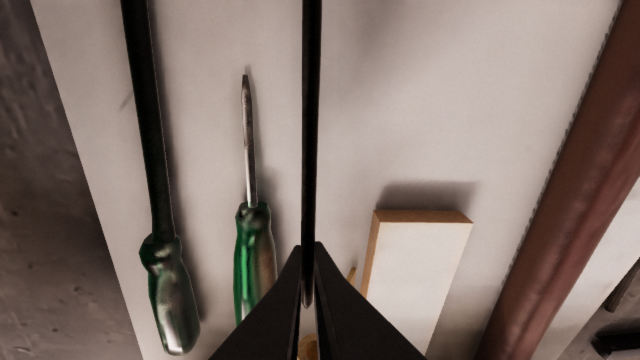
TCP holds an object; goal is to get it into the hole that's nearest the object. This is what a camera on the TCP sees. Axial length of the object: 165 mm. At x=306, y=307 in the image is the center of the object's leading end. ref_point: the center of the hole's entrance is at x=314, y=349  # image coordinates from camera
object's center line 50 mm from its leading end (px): x=308, y=217
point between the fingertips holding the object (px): x=307, y=253
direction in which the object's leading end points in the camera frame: [-0.03, 0.96, 0.29]
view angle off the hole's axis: 32°
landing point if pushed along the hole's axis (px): x=306, y=336

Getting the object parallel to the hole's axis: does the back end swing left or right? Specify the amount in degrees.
0°

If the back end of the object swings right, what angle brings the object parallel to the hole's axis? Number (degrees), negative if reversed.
0

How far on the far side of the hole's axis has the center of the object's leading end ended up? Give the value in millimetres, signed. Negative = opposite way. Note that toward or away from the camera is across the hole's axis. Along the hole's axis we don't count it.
+6.8

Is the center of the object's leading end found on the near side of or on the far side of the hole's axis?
far side

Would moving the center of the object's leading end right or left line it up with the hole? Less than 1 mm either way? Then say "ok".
right

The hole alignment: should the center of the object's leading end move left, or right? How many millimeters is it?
right, 4.3 mm

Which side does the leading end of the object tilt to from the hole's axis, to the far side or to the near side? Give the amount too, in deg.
near side, 6°

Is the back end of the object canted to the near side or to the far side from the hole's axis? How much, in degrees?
far side, 6°
